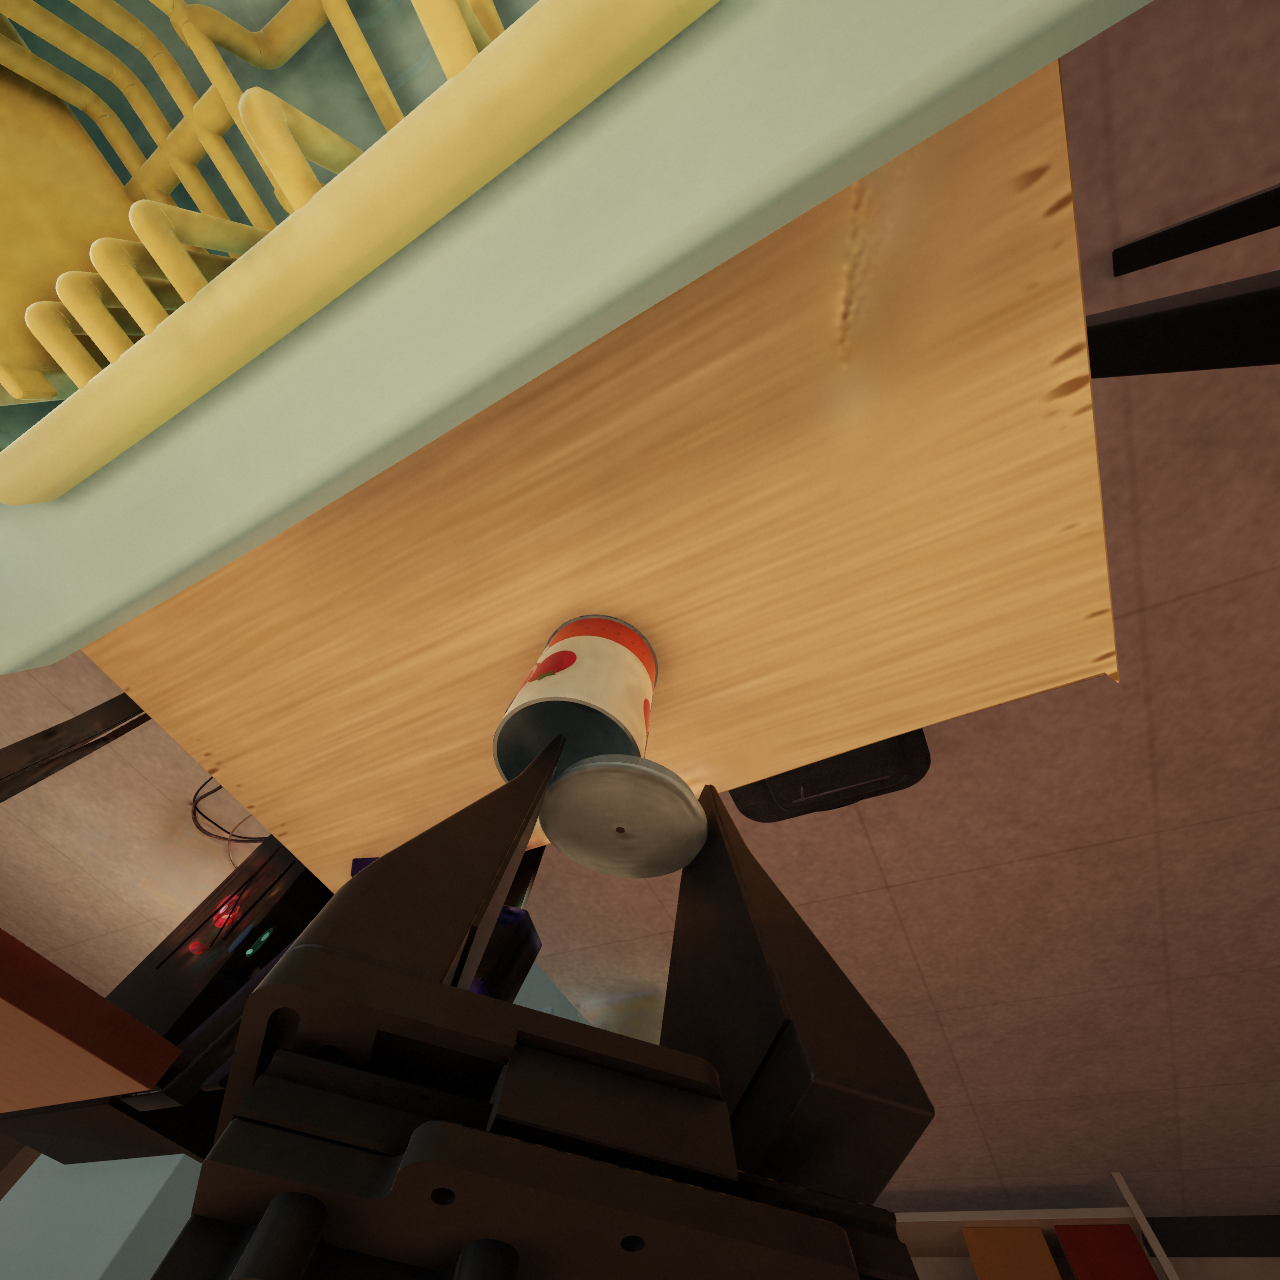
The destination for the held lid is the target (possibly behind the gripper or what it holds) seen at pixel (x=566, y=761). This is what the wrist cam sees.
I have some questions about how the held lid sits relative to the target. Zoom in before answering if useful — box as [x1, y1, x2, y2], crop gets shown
[340, 600, 780, 1040]
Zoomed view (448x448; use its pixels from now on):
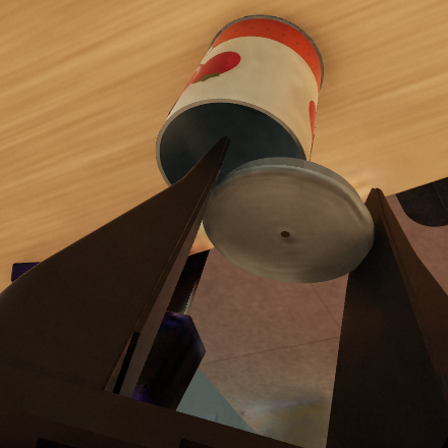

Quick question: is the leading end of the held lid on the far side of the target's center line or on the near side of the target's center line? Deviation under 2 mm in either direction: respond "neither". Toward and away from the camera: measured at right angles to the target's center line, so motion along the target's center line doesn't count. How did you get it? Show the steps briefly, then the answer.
Leading end at (290, 210), target at (230, 164)
Gap along the axis ≈ 7.7 mm
Pushed straight in, it lands at (293, 190)
Its miss has a component of 10.2 px to the far side
Scale that way ≈ 2.64 px/mm
Offset = 10.2 / 2.64 = 3.9 mm
Final answer: far side

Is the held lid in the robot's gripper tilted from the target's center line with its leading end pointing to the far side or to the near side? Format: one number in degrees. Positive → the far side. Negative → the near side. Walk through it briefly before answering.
Leading end at (290, 210)
10 mm back along its center line: (284, 242)
If it were straight, that would be at (285, 239)
The difference has a component of 2.8 px to the far side
At about 2.75 px/mm, that's 2.8 / 2.75 = 1.0 mm
Its back end leans asin(1.0 / 10) = 6° that way, so its leading end points to the near side
Final answer: -6

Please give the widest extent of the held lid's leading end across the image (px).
149

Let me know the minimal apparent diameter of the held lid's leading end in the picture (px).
98

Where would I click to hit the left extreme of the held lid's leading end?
(217, 192)

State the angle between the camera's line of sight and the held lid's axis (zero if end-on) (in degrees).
52

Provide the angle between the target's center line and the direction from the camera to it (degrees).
43
